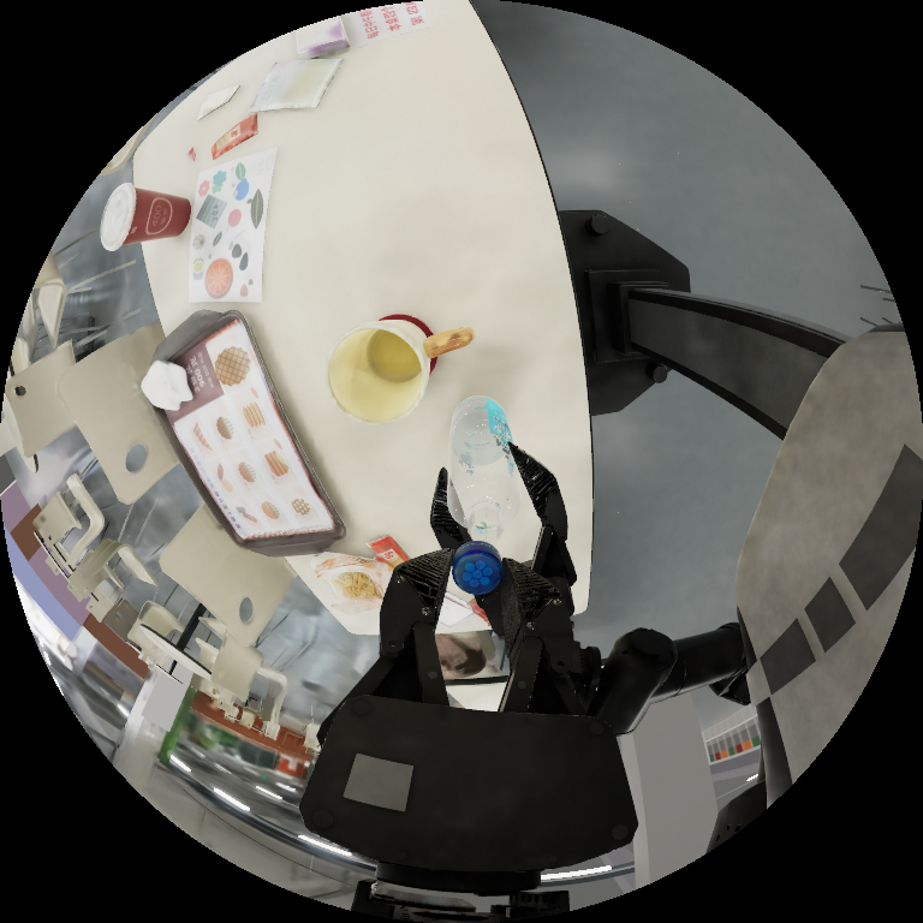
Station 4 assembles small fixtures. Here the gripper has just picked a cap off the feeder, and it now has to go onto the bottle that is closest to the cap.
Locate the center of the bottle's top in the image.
(486, 531)

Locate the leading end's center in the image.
(477, 562)

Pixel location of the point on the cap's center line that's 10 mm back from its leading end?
(477, 569)

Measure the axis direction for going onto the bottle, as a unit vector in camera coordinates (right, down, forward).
[0.02, -0.52, 0.86]

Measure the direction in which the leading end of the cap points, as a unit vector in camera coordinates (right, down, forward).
[0.04, -0.11, 0.99]

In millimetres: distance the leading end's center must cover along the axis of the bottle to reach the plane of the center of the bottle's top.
29.2 mm

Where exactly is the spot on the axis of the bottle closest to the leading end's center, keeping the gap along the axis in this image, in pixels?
(487, 562)

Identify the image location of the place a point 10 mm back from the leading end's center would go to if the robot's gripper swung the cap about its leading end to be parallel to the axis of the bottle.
(477, 574)

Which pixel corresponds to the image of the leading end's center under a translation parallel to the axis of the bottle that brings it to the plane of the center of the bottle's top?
(476, 531)

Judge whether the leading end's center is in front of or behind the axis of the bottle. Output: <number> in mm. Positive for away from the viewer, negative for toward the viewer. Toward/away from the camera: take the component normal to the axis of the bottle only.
-0.5

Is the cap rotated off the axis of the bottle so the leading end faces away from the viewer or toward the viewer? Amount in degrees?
25 degrees away

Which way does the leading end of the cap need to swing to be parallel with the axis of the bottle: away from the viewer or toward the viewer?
toward

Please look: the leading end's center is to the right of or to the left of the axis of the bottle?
left

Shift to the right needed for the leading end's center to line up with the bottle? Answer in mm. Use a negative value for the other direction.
+6.7

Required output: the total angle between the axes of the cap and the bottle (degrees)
25

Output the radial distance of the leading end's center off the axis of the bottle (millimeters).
6.7
